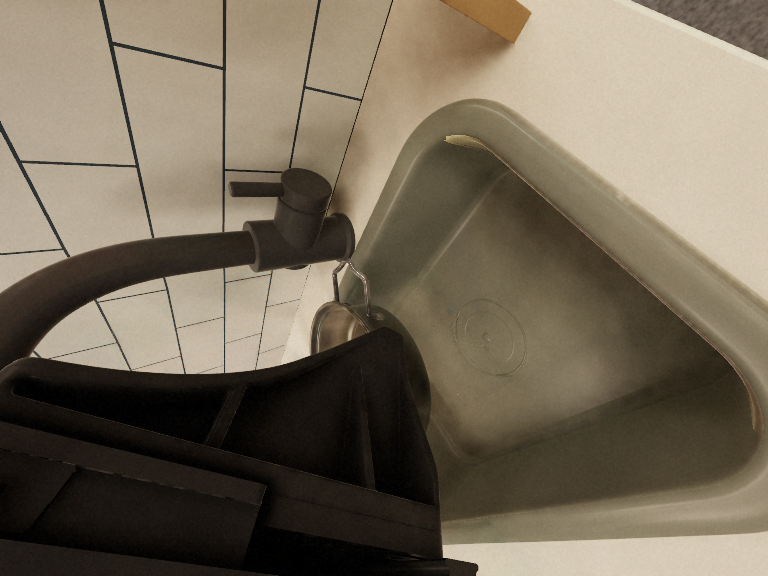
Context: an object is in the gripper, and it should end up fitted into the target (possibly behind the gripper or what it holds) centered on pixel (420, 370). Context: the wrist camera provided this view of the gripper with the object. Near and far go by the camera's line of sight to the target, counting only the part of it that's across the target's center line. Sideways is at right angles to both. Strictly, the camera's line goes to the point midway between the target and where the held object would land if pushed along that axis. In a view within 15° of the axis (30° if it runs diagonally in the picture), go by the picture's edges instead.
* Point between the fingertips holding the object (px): [386, 335]
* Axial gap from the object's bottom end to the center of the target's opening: 6.9 mm
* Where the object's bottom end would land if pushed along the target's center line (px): [393, 367]
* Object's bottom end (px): [384, 371]
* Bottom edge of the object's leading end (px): [411, 440]
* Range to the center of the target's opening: 18.0 cm
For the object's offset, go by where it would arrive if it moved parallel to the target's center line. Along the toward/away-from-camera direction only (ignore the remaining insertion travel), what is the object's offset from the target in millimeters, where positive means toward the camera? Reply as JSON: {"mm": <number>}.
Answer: {"mm": -25.3}
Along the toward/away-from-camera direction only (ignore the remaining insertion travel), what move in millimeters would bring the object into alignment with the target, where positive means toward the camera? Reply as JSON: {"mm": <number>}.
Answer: {"mm": 25.3}
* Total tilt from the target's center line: 4 degrees
